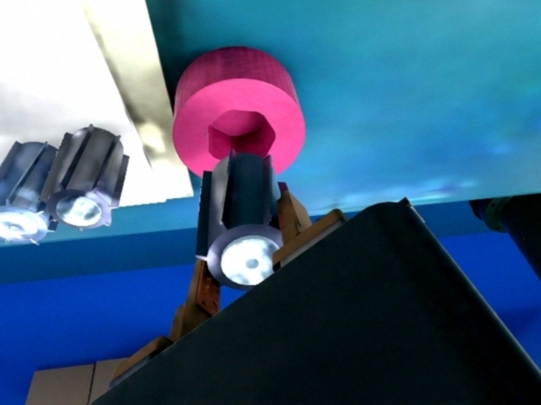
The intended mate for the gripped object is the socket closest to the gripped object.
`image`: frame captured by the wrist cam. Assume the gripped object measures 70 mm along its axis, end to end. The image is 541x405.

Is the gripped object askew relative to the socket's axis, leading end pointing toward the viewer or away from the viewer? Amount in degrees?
12.8 deg away

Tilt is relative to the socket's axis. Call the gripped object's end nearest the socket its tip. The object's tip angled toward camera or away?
away

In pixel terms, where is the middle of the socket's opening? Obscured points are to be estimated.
(240, 139)

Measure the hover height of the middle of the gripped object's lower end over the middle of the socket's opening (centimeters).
5.92

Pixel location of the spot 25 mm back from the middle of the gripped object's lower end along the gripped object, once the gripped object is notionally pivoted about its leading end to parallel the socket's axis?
(246, 214)

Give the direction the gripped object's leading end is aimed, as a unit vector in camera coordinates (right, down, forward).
[-0.11, -0.55, 0.83]

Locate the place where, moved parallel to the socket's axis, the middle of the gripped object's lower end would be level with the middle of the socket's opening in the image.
(236, 124)

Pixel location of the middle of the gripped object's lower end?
(243, 183)

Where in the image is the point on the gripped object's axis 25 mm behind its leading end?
(245, 206)

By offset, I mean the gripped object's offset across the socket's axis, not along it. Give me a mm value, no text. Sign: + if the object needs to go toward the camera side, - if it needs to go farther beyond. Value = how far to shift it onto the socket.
-13.3

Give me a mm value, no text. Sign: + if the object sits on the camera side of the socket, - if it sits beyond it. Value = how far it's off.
13.3
